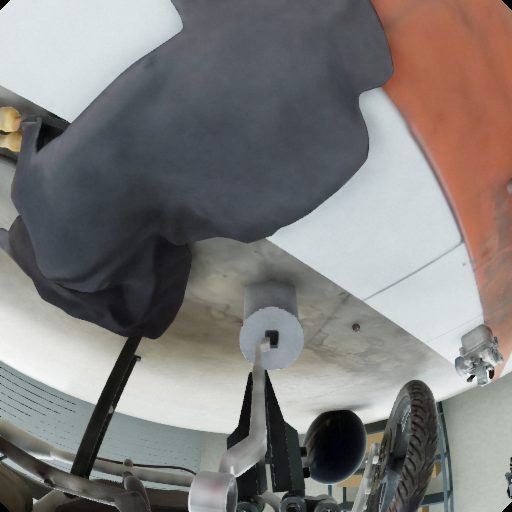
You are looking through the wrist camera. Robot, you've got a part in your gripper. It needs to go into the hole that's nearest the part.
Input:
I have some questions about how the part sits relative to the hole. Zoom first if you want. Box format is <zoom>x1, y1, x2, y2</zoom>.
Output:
<zoom>220, 300, 320, 400</zoom>
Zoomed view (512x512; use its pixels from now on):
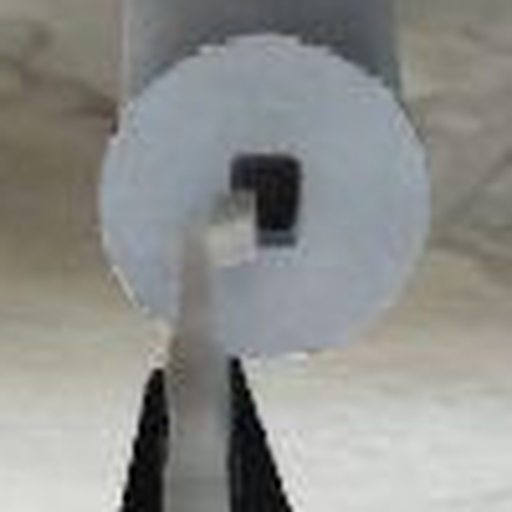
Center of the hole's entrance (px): [265, 201]
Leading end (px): [235, 219]
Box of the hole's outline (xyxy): [227, 154, 302, 248]
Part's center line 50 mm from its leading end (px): [242, 305]
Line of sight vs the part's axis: 12°
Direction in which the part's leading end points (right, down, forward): [0.02, 0.14, 0.99]

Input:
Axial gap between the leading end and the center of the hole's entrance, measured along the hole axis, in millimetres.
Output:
Hard to tell from nearly end-on: about 0 to 6 mm. A side view would help.
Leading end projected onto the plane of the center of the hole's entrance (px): [235, 217]
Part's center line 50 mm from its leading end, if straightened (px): [229, 284]

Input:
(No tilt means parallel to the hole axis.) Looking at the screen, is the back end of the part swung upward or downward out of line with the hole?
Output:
downward

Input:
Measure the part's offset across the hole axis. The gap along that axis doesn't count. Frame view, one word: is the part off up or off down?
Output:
down

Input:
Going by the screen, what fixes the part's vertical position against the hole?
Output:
Bring it higher

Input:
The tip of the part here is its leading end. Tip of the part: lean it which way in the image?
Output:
Right
